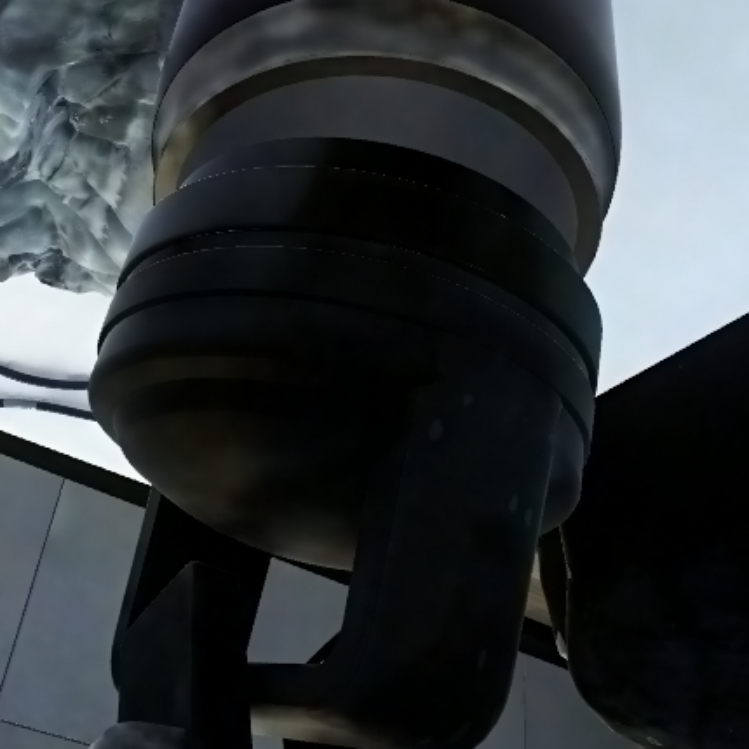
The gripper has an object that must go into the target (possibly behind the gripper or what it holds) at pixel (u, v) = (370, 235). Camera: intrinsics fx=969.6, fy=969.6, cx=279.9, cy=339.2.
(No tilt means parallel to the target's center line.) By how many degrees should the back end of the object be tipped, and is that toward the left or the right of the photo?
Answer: 5°, toward the right.

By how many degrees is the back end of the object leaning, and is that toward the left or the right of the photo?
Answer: 5°, toward the left.

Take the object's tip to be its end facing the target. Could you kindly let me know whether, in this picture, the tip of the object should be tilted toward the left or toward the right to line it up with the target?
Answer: The tip should be tilted toward the left.

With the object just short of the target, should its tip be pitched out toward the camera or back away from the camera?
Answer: Back away from the camera

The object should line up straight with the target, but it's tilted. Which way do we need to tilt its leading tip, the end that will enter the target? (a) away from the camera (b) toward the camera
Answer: a

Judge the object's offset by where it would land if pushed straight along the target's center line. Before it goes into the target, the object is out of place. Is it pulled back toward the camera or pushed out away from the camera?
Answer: Pulled back

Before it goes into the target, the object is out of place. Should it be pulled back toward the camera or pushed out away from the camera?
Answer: Pushed out
